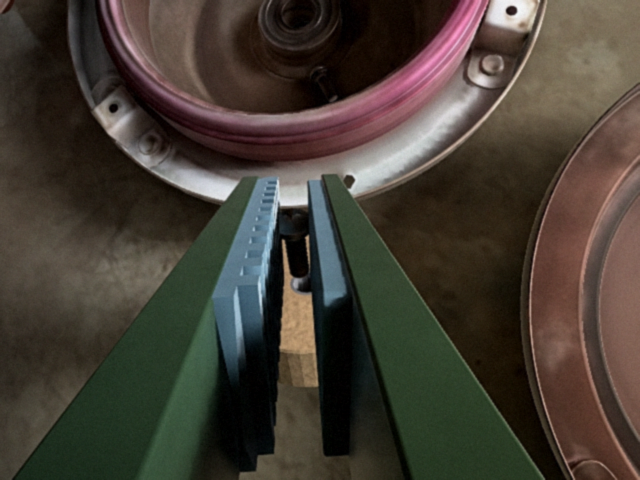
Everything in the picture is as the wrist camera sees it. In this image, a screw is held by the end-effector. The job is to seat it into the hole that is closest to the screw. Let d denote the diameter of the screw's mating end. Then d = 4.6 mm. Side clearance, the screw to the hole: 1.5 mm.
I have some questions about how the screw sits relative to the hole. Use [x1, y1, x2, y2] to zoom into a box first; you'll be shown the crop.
[180, 200, 400, 420]
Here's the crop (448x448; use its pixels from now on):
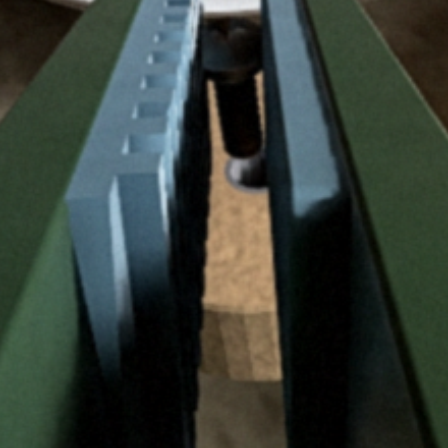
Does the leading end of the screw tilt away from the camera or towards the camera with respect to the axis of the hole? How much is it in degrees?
0°
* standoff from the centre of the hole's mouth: 0.011 m
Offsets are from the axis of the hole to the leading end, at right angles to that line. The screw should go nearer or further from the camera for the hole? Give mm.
Further, 8 mm.
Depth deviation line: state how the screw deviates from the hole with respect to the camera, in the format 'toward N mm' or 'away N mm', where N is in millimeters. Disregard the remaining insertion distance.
toward 8 mm
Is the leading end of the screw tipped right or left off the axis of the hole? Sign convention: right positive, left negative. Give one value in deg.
1
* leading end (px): (244, 147)
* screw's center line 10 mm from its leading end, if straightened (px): (234, 76)
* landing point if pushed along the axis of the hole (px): (252, 214)
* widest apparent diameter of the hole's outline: 59 px
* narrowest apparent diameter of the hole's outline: 40 px
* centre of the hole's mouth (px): (259, 167)
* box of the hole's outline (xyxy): [230, 148, 289, 188]
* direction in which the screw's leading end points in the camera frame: [0.08, 0.80, 0.60]
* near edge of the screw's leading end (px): (245, 161)
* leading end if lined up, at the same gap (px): (252, 102)
